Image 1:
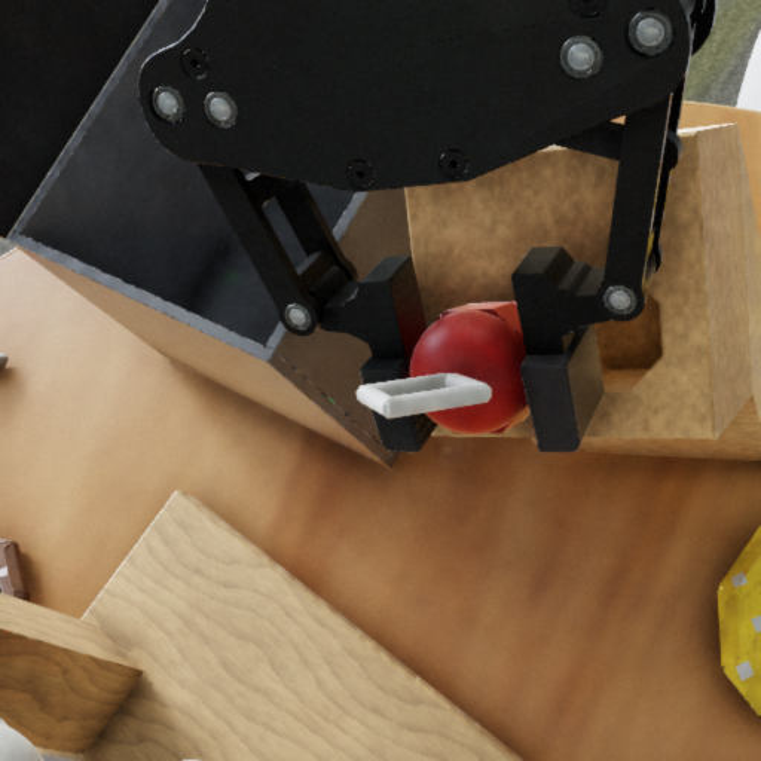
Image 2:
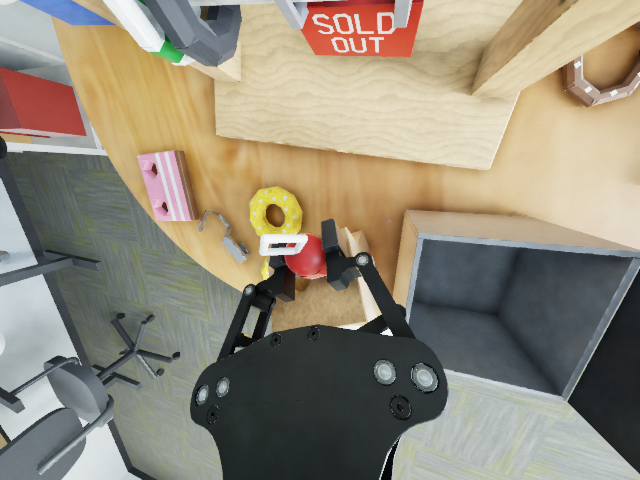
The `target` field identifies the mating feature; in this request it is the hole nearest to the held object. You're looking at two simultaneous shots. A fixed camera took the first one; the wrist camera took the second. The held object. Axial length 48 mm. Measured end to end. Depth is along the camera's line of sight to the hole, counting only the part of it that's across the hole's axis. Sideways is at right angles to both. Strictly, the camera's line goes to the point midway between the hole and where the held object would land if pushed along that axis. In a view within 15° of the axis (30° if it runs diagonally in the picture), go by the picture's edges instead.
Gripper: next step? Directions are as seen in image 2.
Tilt the held object's tail end 4° toward the top of the picture, pivoting on its leading end. Move the held object 13.2 mm toward the bottom of the picture and 11.9 mm to the far side. Then slide it straight in.
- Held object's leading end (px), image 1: (497, 361)
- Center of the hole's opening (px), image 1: (598, 331)
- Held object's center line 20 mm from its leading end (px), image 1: (457, 378)
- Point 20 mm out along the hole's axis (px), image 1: (563, 353)
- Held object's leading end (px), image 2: (316, 258)
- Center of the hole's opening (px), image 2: (295, 273)
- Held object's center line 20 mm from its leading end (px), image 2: (299, 252)
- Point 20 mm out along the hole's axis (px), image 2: (278, 267)
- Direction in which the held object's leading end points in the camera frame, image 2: [0.38, 0.23, 0.89]
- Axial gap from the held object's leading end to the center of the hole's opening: 7.5 mm
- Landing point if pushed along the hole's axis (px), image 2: (320, 261)
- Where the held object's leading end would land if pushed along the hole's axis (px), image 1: (512, 352)
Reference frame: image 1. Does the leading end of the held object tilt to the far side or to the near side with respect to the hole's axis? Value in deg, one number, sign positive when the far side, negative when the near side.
4
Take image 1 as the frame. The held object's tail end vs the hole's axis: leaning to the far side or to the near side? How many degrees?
4° to the near side
